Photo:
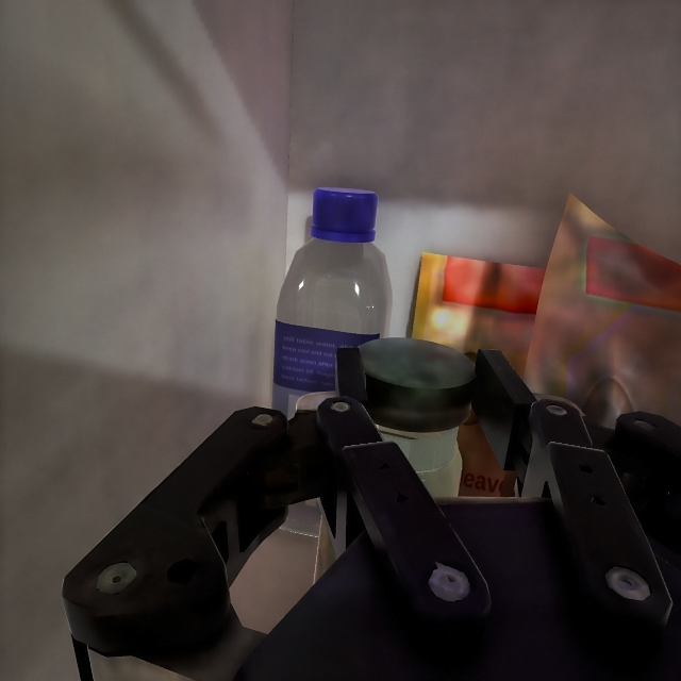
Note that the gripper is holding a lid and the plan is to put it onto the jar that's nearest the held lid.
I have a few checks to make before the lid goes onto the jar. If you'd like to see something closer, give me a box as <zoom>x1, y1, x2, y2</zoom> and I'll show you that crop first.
<zoom>300, 320, 500, 520</zoom>
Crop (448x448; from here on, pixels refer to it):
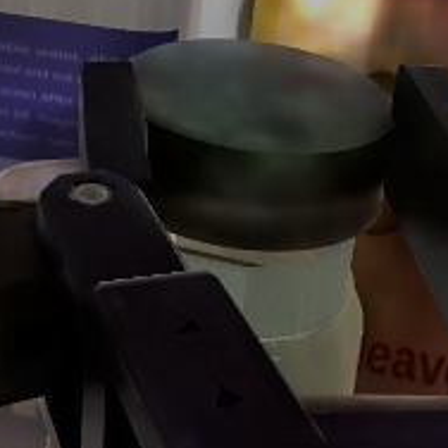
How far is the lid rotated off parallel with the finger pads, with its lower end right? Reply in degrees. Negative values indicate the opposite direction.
-3
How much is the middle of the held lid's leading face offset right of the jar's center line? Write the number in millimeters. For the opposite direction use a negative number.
-0.1
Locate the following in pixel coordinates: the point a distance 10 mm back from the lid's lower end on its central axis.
(248, 122)
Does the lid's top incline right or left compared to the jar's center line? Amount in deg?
0 deg
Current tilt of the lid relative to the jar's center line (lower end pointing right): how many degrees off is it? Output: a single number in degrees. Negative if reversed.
0
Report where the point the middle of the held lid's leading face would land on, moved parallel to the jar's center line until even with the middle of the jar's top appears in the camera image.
(235, 213)
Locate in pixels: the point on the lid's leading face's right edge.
(384, 201)
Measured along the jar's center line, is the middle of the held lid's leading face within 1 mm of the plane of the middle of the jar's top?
No
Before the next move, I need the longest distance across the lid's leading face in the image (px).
282
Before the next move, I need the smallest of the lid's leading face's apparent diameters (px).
125
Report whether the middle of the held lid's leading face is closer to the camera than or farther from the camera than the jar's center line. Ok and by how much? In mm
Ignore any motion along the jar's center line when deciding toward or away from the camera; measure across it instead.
2.0 mm closer
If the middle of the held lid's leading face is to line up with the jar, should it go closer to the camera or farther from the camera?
Farther
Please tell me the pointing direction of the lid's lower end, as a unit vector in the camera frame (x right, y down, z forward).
[-0.08, 0.94, 0.34]
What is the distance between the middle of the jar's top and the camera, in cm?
18.8 cm
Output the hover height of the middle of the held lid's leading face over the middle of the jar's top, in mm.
6.1
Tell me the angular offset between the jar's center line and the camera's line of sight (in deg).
62
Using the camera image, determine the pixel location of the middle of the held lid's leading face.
(240, 179)
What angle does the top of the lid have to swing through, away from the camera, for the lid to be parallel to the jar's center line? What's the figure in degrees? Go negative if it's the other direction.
-1
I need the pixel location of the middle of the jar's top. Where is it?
(237, 207)
